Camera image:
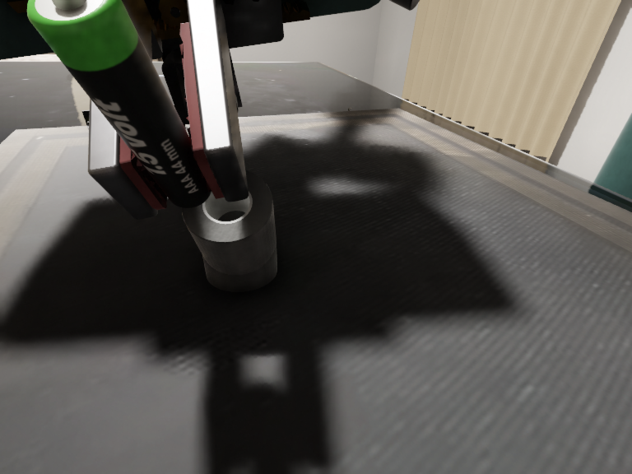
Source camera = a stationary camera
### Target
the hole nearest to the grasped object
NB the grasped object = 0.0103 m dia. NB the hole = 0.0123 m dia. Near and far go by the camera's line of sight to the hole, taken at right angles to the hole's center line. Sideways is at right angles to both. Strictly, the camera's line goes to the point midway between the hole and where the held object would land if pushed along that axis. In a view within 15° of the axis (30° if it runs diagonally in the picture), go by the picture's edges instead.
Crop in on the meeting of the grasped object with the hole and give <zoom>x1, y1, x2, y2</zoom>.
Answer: <zoom>10, 0, 310, 300</zoom>
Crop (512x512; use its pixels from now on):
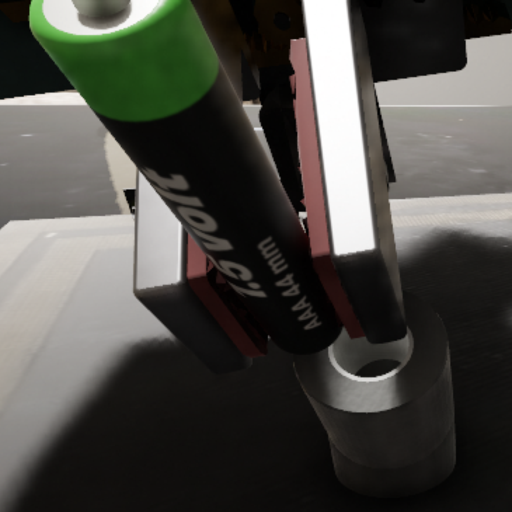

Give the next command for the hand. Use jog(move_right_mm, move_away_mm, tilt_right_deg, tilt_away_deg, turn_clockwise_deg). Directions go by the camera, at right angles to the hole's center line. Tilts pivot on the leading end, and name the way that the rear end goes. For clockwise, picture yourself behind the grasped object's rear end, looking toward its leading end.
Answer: jog(7.5, 3.5, 4, 4, 0)
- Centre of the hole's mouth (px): (371, 345)
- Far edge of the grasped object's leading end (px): (298, 294)
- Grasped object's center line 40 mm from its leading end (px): (131, 42)
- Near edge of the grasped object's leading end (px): (319, 354)
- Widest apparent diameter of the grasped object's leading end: 77 px
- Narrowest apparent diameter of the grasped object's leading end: 62 px
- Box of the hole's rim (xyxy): [332, 315, 409, 377]
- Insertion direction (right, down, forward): [-0.06, 0.47, 0.88]

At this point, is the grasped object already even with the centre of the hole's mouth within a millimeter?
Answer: No
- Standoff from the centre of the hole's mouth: 14 mm
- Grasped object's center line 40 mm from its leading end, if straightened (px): (169, 14)
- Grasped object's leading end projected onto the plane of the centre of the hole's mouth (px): (332, 376)
